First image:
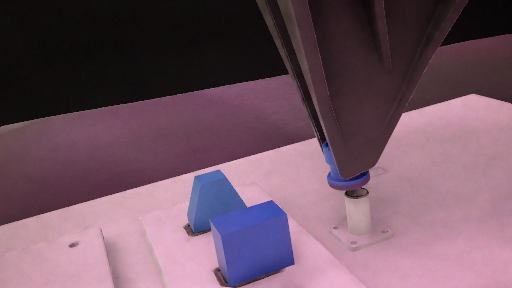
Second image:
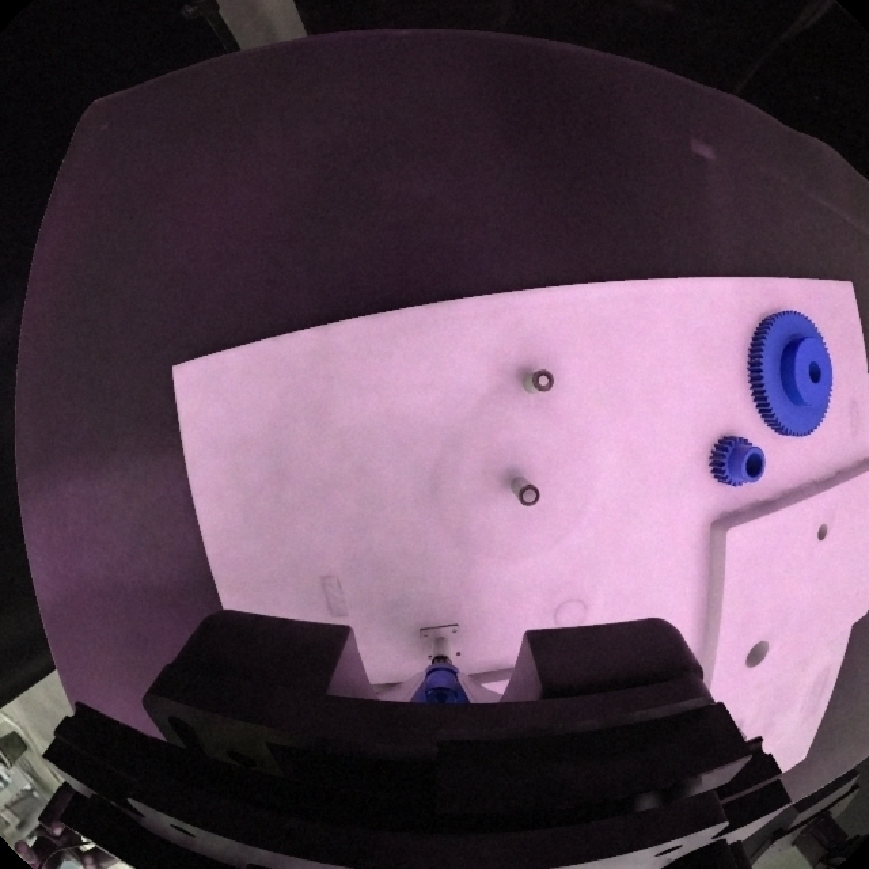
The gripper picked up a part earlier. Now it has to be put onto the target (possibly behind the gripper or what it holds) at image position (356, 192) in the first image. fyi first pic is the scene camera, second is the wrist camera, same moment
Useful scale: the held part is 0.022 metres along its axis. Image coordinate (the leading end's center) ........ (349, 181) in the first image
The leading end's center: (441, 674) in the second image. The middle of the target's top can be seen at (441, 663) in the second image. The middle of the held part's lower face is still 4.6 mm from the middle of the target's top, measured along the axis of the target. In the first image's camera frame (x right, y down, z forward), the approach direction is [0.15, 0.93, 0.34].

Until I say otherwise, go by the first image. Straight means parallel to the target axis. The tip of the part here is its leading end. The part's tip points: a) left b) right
b
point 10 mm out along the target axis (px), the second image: (441, 678)
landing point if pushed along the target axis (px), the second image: (442, 668)
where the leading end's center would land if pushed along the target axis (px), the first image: (350, 193)
